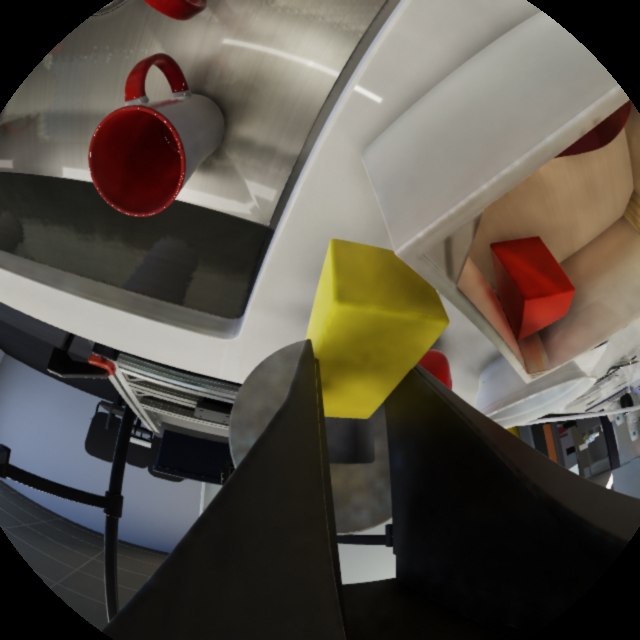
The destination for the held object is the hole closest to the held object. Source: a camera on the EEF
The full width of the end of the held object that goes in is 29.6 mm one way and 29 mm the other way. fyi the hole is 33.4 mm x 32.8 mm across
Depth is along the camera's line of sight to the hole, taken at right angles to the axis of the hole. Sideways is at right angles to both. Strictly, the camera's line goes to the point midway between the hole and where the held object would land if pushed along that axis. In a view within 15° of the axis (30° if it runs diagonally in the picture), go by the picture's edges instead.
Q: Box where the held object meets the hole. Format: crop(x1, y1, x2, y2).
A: crop(220, 220, 540, 540)
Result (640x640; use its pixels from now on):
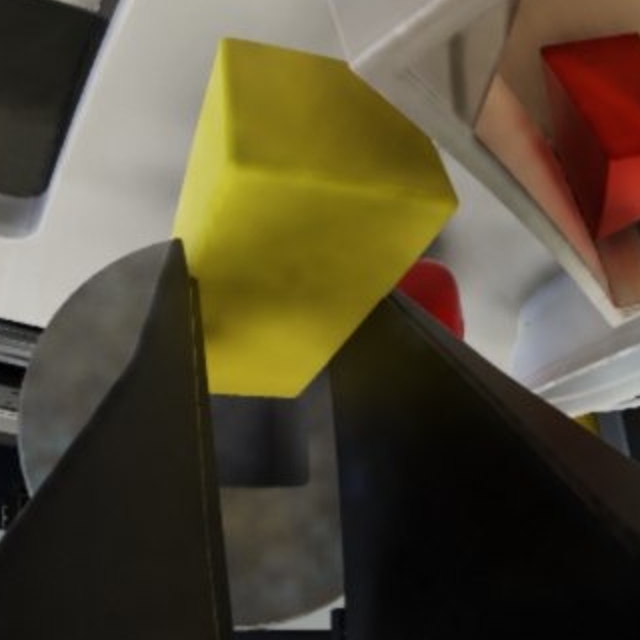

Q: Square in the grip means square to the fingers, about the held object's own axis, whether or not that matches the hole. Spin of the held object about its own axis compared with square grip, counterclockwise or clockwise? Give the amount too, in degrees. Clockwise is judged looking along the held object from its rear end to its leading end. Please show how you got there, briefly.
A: Across its leading end, its midline runs from [159, 325] to [291, 337]
Square in the fingers, that would run from [159, 325] to [291, 338]
So it's rolled about 1° counterclockwise
So: 1 deg counterclockwise

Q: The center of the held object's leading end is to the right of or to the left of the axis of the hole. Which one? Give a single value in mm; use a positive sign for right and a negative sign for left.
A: -11.6

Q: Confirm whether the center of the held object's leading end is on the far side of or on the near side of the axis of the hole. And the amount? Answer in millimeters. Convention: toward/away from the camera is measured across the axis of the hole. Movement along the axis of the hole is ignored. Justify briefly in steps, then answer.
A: Leading end at [227, 332], hole at [237, 416]
Gap along the axis ≈ 14.3 mm
Pushed straight in, it lands at [217, 354]
Its miss has a component of 42.7 px to the far side
Scale that way ≈ 4.06 px/mm
Offset = 42.7 / 4.06 = 10.5 mm
So: 10.5 mm to the far side

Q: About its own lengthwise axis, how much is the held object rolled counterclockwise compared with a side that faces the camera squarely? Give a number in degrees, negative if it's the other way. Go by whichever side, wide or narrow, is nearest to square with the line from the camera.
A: 24

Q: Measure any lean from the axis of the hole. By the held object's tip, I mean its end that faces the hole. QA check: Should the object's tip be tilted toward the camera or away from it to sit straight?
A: The tip should be tilted 7° away from the camera.

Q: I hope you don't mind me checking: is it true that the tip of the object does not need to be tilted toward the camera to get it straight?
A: Yes

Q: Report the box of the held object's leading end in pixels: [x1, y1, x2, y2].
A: [156, 269, 297, 399]

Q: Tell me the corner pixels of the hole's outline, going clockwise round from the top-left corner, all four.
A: [167, 345], [304, 353], [309, 486], [159, 483]

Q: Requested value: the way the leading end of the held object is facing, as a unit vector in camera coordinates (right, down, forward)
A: [-0.19, 0.66, 0.72]

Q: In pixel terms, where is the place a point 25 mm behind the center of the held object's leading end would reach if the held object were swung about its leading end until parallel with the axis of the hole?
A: [252, 278]

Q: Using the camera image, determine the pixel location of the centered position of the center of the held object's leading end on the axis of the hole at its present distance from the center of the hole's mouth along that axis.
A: [250, 401]
